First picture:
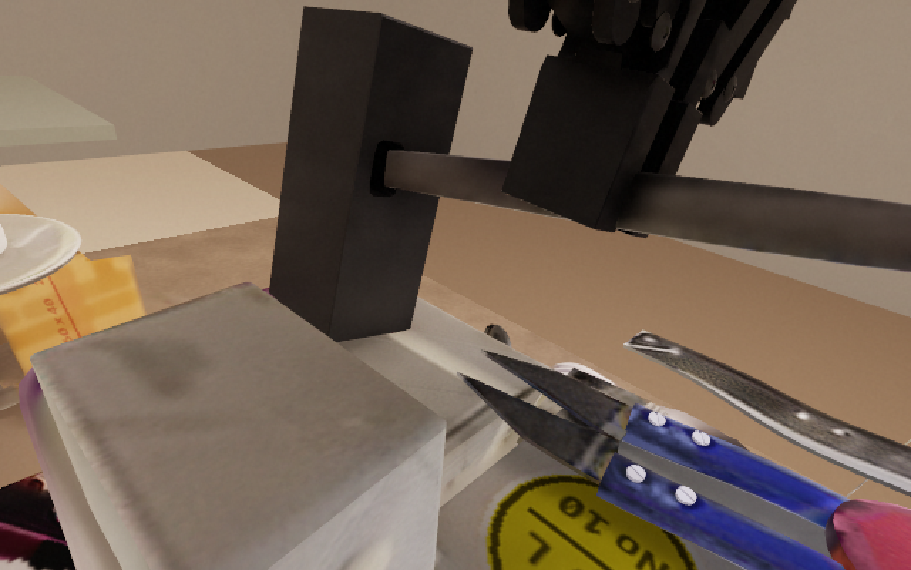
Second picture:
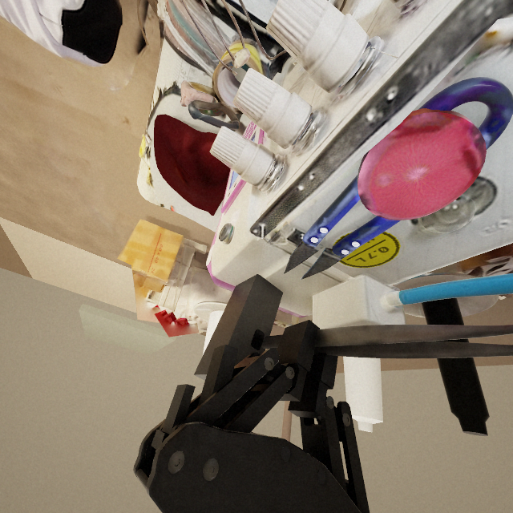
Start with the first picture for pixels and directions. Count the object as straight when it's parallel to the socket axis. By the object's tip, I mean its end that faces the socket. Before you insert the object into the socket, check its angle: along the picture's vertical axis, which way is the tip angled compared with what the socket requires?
Down
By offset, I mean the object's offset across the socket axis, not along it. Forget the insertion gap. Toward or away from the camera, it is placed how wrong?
Too much toward the camera
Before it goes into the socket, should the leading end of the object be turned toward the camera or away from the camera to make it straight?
away
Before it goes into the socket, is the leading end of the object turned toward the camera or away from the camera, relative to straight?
toward
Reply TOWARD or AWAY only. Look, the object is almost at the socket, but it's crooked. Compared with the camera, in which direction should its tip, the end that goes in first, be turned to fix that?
AWAY
